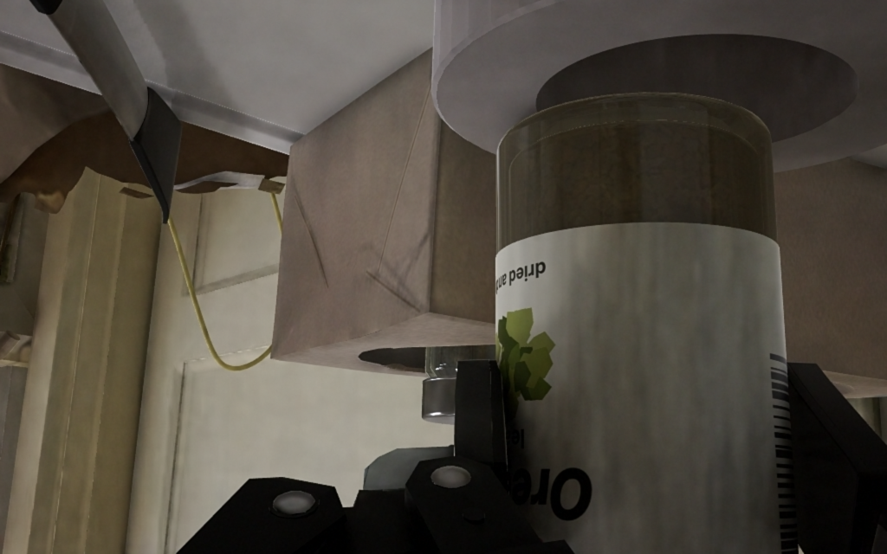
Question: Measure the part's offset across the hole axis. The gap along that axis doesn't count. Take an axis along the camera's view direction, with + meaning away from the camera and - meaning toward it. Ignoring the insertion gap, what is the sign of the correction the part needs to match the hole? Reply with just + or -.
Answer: -

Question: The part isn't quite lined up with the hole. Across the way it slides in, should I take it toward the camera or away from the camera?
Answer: toward

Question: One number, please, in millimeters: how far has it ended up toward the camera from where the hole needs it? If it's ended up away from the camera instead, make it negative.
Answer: -10 mm

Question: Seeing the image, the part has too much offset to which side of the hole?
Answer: The left

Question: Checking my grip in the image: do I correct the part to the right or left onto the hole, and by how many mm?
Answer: Right, 10 mm
